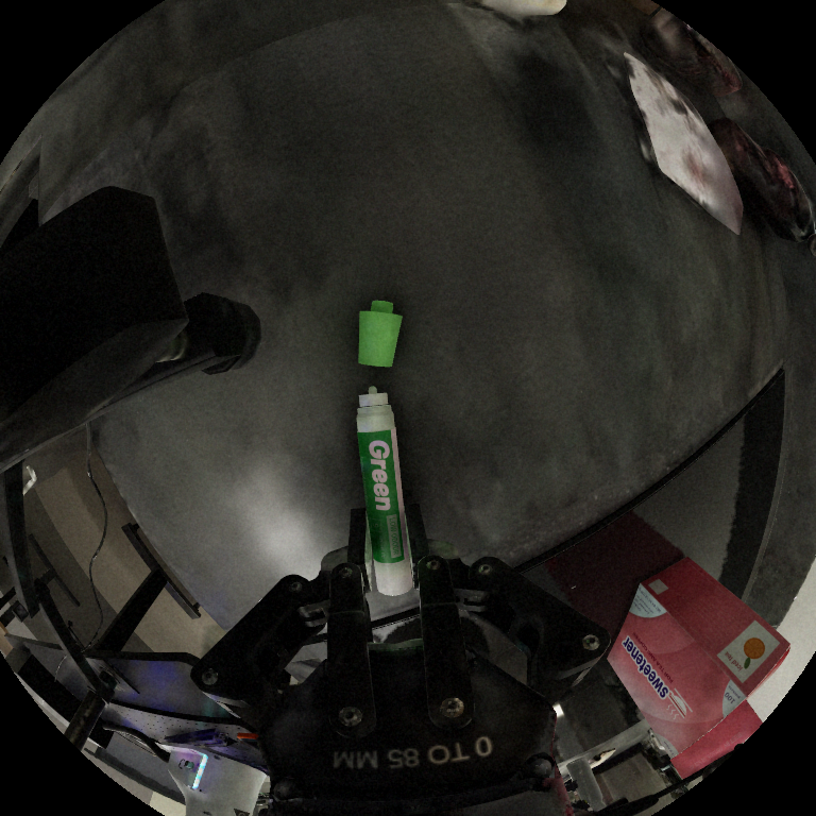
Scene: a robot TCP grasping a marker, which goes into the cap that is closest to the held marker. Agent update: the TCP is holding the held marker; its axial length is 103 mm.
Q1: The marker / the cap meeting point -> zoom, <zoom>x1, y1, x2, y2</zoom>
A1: <zoom>300, 340, 440, 480</zoom>
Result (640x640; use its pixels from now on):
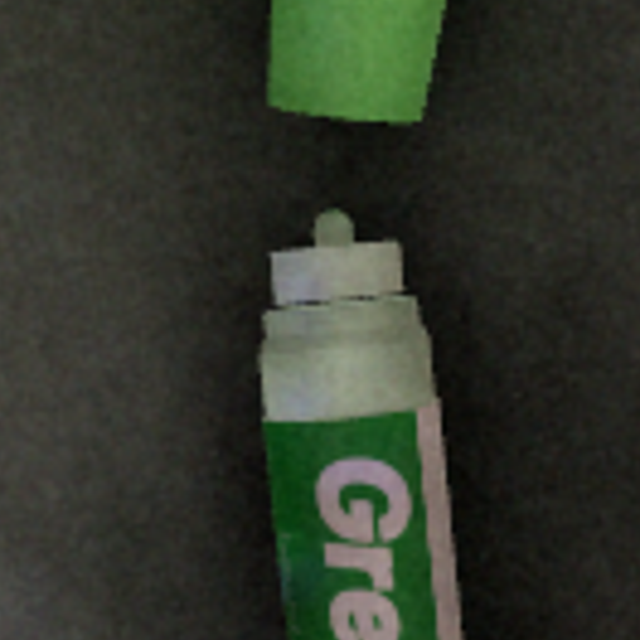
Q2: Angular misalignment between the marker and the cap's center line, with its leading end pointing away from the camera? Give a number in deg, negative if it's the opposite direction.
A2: 11
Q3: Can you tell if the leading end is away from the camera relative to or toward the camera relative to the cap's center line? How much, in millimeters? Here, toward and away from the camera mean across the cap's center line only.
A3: Hard to tell from this view: probably between 12.0 mm toward and 10.0 mm away. A closer look or another angle would help.
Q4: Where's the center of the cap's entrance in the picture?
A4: (345, 111)
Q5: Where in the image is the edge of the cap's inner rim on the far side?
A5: (345, 105)
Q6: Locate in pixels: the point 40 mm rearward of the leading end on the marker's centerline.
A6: (371, 603)
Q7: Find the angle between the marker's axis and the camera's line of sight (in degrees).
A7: 88°
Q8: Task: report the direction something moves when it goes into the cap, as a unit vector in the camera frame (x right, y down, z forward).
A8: [0.12, -0.97, -0.21]
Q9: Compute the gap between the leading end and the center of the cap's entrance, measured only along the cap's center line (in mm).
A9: 10.0 mm
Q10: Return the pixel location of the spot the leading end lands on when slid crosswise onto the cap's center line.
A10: (334, 211)
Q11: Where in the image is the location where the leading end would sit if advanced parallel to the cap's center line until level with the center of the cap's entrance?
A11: (342, 110)
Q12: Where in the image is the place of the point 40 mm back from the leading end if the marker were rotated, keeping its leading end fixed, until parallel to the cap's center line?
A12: (295, 580)
